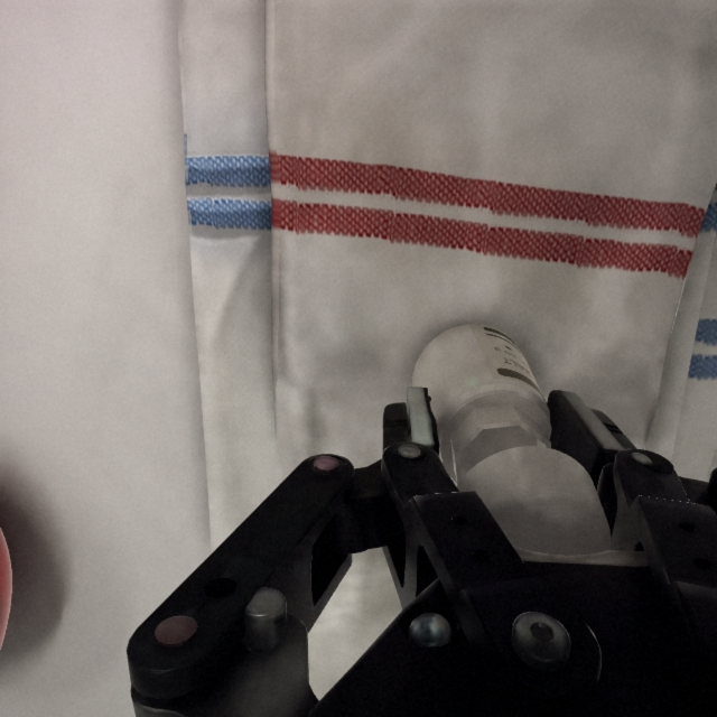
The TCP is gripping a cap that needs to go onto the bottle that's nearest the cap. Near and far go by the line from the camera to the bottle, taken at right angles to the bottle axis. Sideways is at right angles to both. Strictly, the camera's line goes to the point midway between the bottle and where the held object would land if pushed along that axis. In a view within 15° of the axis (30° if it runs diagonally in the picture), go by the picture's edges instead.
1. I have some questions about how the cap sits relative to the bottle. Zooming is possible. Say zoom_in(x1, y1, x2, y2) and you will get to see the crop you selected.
zoom_in(380, 310, 660, 590)
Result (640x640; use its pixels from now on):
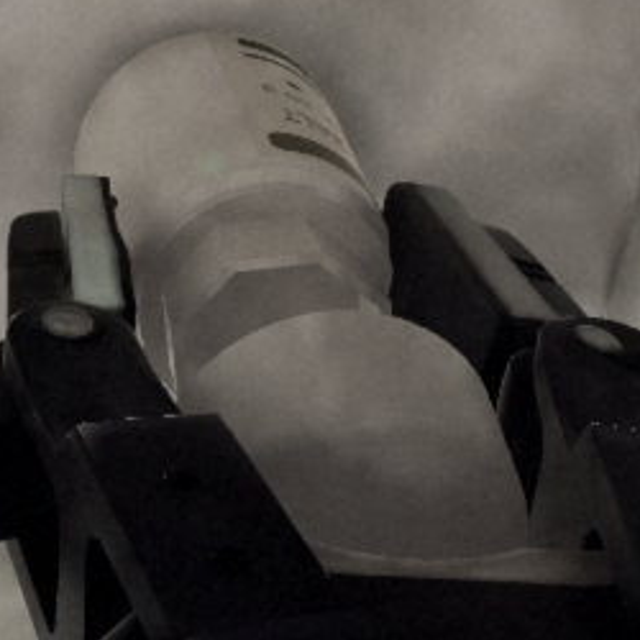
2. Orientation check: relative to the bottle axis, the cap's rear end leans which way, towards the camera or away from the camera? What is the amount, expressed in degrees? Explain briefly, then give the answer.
If it were straight, the cap would be seen about 37° from end-on
It's seen about 38° from end-on
Its rear end leans 38 - 37 = 1° away from the camera, so its leading end points towards the camera
Answer: 1° away
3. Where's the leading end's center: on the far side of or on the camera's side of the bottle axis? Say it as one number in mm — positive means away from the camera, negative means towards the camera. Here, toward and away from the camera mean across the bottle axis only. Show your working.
Leading end at [324, 461], bottle at [282, 353]
Gap along the axis ≈ 29.4 mm
Pushed straight on, it lands at [268, 314]
Its miss has a component of 41.6 px towards the camera
Scale that way ≈ 7.27 px/mm
Offset = 41.6 / 7.27 = 5.7 mm
Answer: -5.7
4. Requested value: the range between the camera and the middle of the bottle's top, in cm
16.2 cm
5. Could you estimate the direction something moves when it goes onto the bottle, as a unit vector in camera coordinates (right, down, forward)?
[0.05, -0.34, 0.94]
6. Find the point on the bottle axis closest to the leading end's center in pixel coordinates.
[341, 507]
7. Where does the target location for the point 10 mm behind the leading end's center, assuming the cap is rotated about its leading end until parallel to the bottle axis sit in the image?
[349, 527]
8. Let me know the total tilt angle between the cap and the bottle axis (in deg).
1
